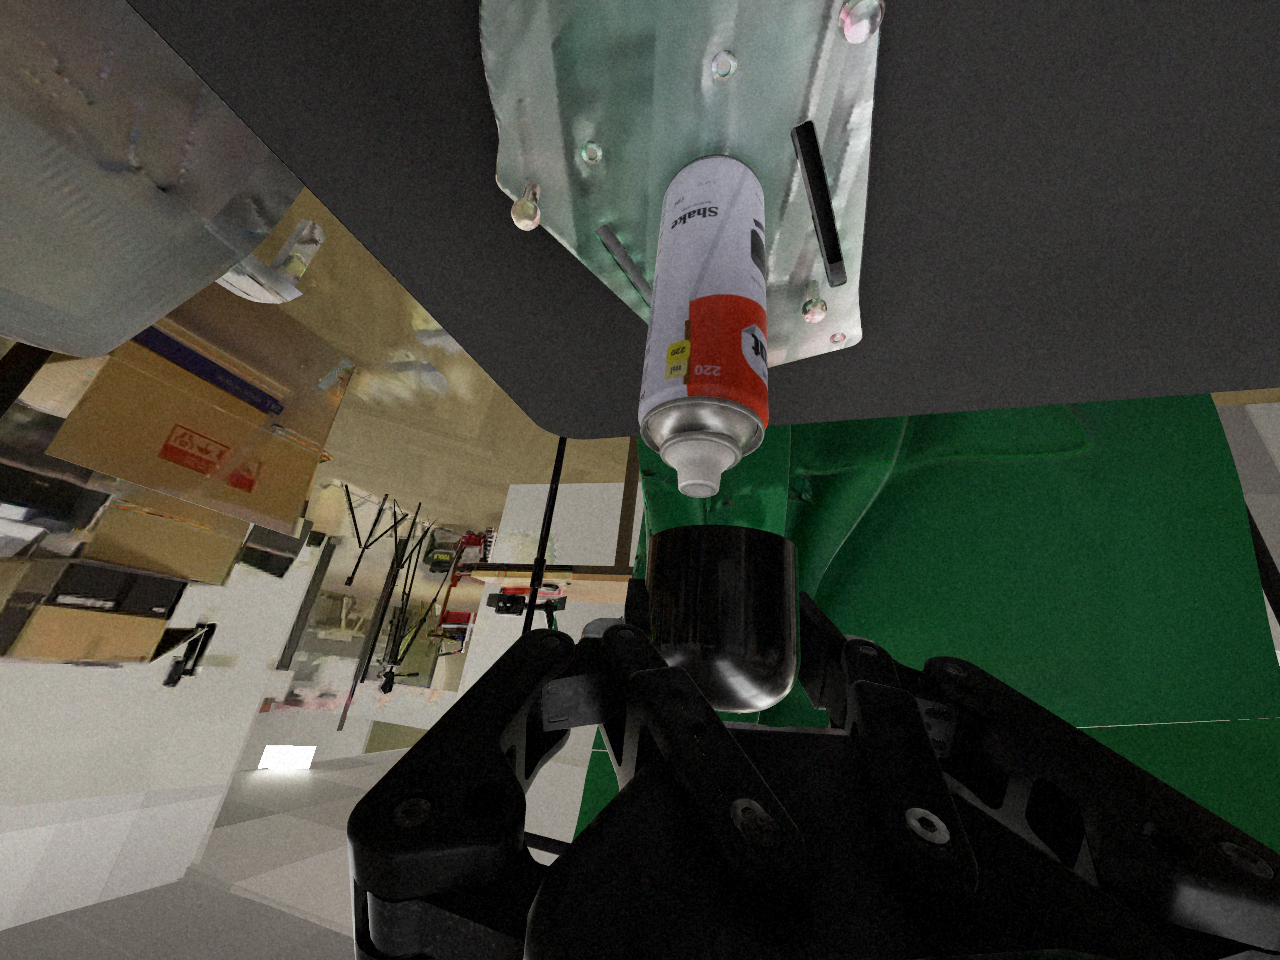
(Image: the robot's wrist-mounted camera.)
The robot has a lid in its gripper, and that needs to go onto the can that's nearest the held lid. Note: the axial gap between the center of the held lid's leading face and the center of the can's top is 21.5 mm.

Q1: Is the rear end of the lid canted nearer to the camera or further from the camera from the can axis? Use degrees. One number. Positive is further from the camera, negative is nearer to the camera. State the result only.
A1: -0.3
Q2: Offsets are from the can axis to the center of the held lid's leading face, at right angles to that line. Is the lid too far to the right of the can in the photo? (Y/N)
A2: Y
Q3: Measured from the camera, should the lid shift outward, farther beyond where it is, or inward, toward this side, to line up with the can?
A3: Inward
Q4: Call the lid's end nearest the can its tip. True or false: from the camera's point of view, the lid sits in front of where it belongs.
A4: False
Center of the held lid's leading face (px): [720, 548]
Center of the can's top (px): [698, 490]
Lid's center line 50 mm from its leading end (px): [716, 699]
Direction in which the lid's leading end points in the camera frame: [0.10, -0.91, 0.41]
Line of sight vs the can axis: 67.1°
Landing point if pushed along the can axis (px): [722, 494]
